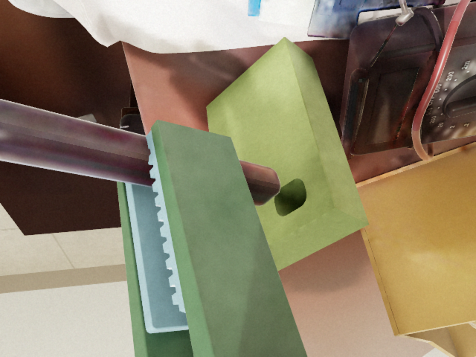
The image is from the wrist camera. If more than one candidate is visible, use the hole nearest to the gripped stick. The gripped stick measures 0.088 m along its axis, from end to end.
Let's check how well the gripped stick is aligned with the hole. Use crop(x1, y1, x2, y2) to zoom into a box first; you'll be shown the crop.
crop(230, 140, 330, 240)
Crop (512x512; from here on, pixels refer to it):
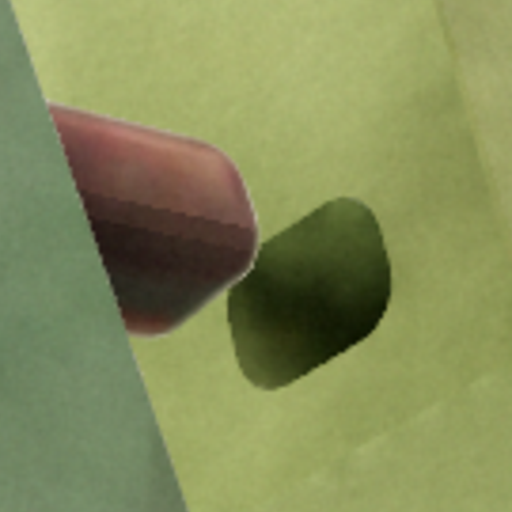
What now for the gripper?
Swing the gripped stick's back end 10° toward the top of the picture, pivoting on its leading end. Move the gripped stick 2.1 mm away from the viewer. Then slide it straight in.
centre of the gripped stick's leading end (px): (210, 248)
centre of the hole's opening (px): (306, 293)
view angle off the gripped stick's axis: 49°
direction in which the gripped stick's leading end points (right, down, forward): [0.79, 0.17, 0.59]
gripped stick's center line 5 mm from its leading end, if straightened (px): (157, 224)
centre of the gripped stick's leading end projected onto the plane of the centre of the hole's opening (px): (325, 302)
